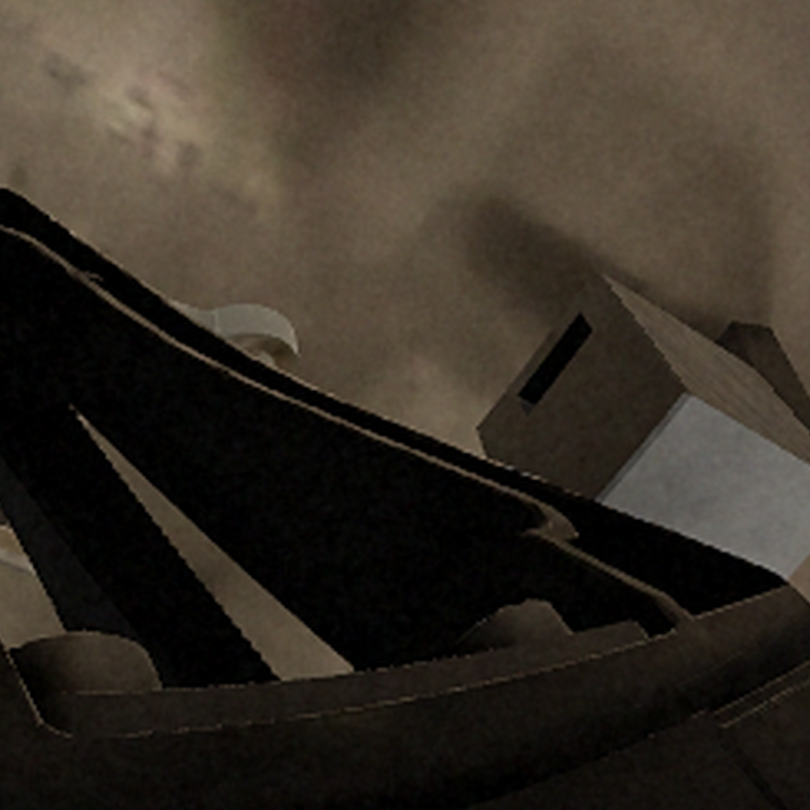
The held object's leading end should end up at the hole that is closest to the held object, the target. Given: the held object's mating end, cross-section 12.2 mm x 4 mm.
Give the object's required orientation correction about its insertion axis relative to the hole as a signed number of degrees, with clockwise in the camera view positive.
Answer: -15.5°
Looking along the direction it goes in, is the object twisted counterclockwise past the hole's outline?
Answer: No.
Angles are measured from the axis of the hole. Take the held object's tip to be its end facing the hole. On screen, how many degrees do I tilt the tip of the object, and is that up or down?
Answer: 9.7°, down
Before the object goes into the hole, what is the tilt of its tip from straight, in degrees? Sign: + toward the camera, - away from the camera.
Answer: -14.1°
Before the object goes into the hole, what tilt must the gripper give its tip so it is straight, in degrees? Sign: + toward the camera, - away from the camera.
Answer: +14.1°
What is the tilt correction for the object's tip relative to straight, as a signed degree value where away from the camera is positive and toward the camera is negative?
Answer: -14.1°
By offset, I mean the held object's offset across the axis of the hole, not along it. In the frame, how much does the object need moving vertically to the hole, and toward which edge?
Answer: 14.7 mm, toward the top edge
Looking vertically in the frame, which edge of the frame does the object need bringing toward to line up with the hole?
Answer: The top edge
